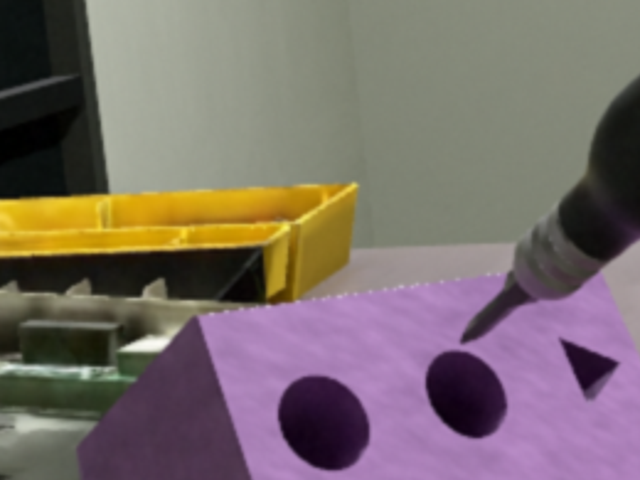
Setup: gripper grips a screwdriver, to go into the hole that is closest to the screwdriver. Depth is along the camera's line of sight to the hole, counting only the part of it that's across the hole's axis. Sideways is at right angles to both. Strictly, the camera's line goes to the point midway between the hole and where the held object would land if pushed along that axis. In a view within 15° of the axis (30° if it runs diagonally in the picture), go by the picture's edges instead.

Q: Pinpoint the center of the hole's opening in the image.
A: (466,393)
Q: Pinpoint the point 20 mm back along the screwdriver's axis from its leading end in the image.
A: (564,249)
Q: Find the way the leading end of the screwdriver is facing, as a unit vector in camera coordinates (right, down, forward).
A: [-0.55, 0.57, 0.61]
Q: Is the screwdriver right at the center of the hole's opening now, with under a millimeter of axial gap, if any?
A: no
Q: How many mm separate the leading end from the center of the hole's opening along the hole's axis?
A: 8.5 mm
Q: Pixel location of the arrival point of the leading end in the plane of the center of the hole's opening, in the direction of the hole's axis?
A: (422,377)
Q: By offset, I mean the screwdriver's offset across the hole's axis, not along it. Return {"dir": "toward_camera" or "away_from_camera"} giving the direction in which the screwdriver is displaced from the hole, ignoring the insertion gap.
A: {"dir": "toward_camera"}
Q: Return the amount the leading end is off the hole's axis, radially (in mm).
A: 5.7
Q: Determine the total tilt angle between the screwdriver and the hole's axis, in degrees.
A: 0.4
